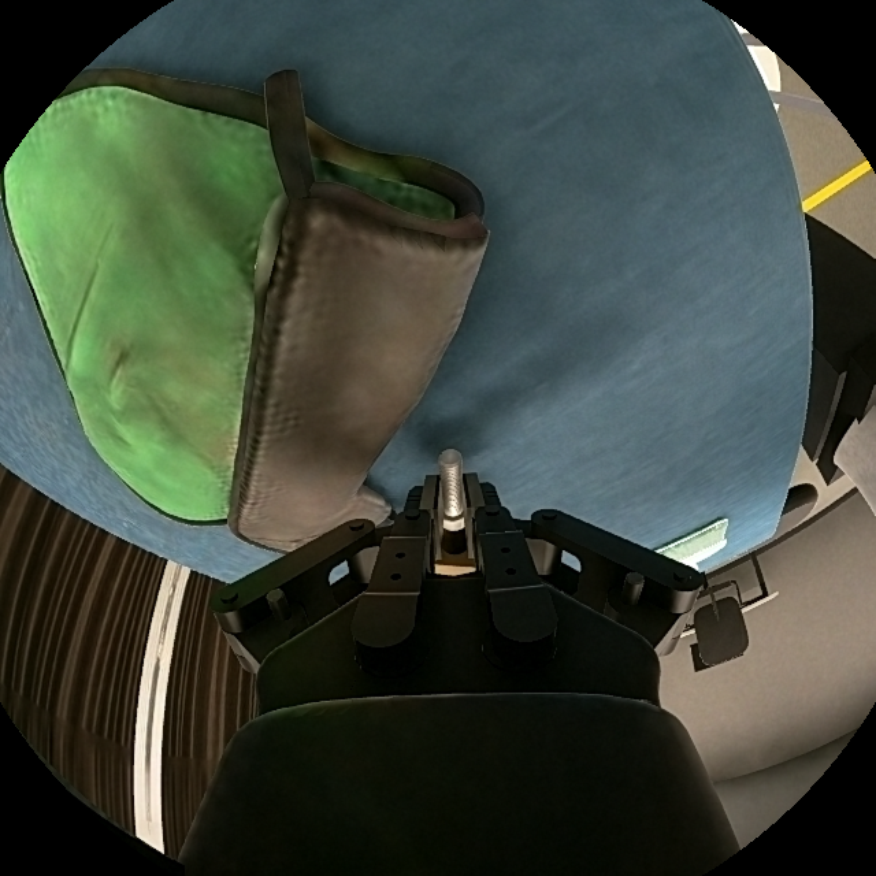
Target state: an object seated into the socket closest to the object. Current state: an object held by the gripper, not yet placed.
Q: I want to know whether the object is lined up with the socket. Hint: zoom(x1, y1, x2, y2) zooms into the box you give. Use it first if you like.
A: zoom(370, 440, 520, 590)
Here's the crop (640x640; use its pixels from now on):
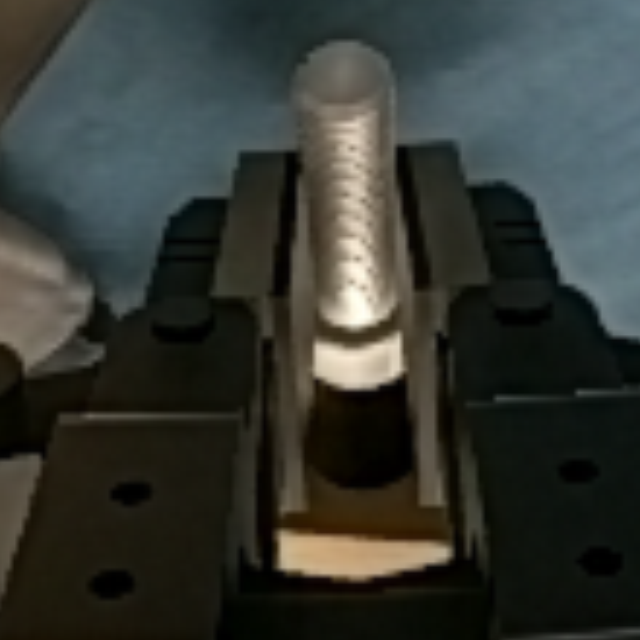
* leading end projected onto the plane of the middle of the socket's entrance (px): (360, 343)
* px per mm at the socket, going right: 8.4

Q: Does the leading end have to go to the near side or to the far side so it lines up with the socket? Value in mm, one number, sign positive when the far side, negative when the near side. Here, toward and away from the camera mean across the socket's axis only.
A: -10.6

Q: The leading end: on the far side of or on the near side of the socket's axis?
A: far side

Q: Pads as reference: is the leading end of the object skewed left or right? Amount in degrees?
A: 0.3 degrees left
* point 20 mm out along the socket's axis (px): (335, 352)
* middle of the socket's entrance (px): (366, 424)
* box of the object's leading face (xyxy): [292, 279, 423, 392]
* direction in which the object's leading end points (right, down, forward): [0.06, 0.68, 0.73]

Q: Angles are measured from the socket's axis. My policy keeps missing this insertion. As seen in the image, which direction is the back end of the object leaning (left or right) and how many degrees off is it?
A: Right, 8.9 degrees

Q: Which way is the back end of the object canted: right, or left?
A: It's canted right.
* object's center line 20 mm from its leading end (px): (352, 244)
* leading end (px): (357, 334)
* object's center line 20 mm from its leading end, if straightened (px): (326, 254)
